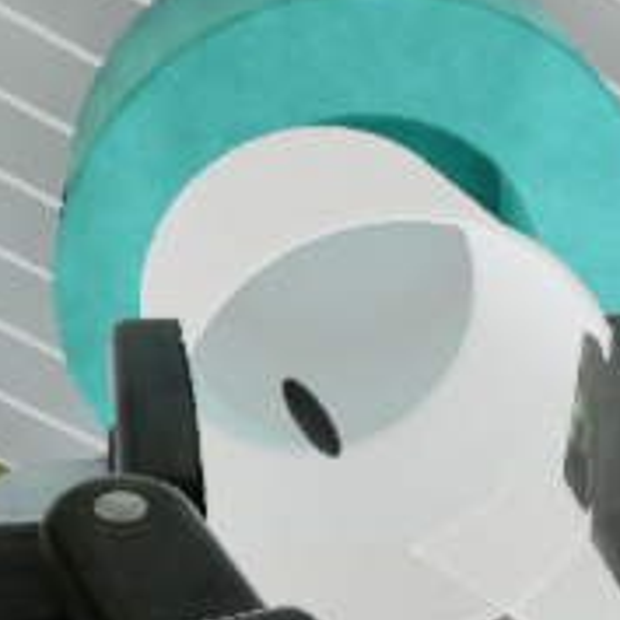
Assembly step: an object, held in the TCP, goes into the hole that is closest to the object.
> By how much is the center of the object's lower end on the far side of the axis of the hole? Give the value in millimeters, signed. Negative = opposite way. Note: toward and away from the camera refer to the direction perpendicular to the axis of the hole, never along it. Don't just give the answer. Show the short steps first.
Leading end at [310, 297], hole at [355, 290]
Gap along the axis ≈ 3.3 mm
Pushed straight in, it lands at [308, 286]
Its miss has a component of 14.3 px toward the camera
Scale that way ≈ 7.02 px/mm
Offset = 14.3 / 7.02 = 2.0 mm
=> -2.0

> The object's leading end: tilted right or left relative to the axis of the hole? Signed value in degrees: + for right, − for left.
-6

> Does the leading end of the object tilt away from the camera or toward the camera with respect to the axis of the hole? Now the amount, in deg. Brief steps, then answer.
Leading end at [310, 297]
30 mm back along its center line: [354, 375]
If it were straight, that would be at [332, 408]
The difference has a component of 26.0 px toward the camera
At about 7.96 px/mm, that's 26.0 / 7.96 = 3.3 mm
Its tail end leans asin(3.3 / 30) = 6° that way, so its leading end points away from the camera
=> Away, 6°
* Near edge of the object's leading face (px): [270, 132]
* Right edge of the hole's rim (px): [540, 248]
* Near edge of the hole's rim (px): [318, 119]
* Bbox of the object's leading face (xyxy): [139, 125, 481, 456]
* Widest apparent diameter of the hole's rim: 369 px
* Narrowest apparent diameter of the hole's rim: 331 px
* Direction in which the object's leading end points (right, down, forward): [-0.03, -0.35, 0.94]
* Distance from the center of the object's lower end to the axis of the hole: 6.1 mm
